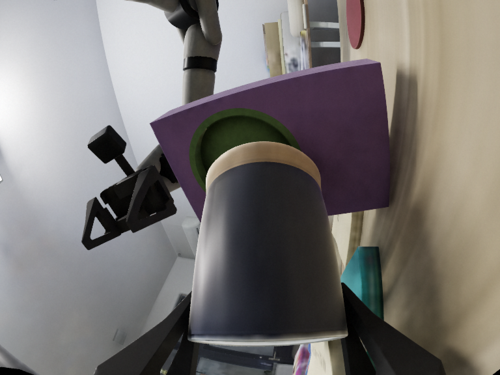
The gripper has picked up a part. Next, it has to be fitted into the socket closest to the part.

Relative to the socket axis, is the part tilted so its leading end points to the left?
yes

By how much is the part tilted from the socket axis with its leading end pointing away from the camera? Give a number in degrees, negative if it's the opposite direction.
-11

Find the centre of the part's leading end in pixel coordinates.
[263, 184]

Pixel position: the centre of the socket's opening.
[244, 167]

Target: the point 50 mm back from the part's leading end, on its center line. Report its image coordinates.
[265, 248]

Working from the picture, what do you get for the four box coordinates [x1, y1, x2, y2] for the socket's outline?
[195, 115, 297, 208]

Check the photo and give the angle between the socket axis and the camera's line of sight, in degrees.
33 degrees

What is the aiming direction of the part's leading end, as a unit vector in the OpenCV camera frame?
[0.01, -0.76, 0.65]

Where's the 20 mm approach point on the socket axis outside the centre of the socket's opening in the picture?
[237, 180]

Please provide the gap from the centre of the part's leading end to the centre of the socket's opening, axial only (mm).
17 mm

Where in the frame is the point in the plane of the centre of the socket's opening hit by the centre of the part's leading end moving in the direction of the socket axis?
[266, 172]

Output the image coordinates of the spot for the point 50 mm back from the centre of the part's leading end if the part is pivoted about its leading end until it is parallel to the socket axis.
[249, 235]
